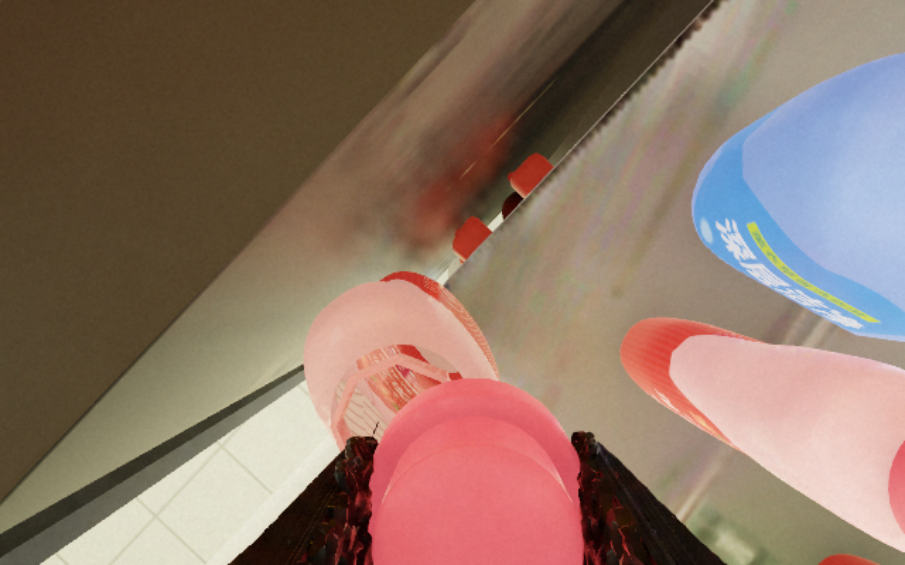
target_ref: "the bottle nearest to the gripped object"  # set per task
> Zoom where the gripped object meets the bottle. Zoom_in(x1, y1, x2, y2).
zoom_in(280, 105, 740, 565)
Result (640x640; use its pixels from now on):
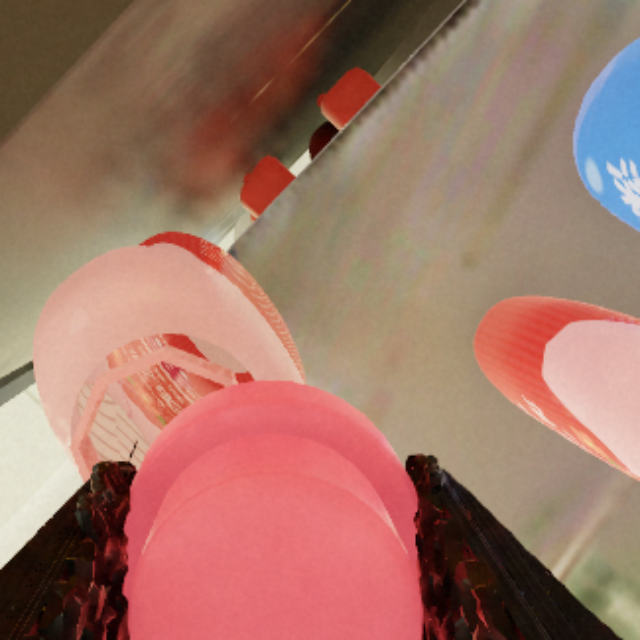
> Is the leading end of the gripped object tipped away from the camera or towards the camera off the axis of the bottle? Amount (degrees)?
1° away
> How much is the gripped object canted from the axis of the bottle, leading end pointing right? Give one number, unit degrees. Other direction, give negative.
1
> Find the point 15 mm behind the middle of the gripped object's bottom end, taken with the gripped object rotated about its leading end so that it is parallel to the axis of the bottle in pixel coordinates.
(275, 572)
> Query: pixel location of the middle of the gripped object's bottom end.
(270, 522)
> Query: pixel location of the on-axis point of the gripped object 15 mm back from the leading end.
(272, 570)
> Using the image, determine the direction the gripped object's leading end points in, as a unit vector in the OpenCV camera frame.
[0.03, 0.01, 1.00]
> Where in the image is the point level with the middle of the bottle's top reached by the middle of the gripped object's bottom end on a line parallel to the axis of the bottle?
(266, 463)
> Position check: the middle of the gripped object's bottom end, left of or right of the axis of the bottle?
Right
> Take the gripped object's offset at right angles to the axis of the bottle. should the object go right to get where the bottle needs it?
no
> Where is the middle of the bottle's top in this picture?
(164, 446)
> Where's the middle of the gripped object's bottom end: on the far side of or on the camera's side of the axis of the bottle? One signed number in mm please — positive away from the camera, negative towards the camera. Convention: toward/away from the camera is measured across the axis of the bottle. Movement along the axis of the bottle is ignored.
0
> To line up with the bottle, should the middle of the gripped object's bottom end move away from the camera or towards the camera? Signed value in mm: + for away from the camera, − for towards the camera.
0
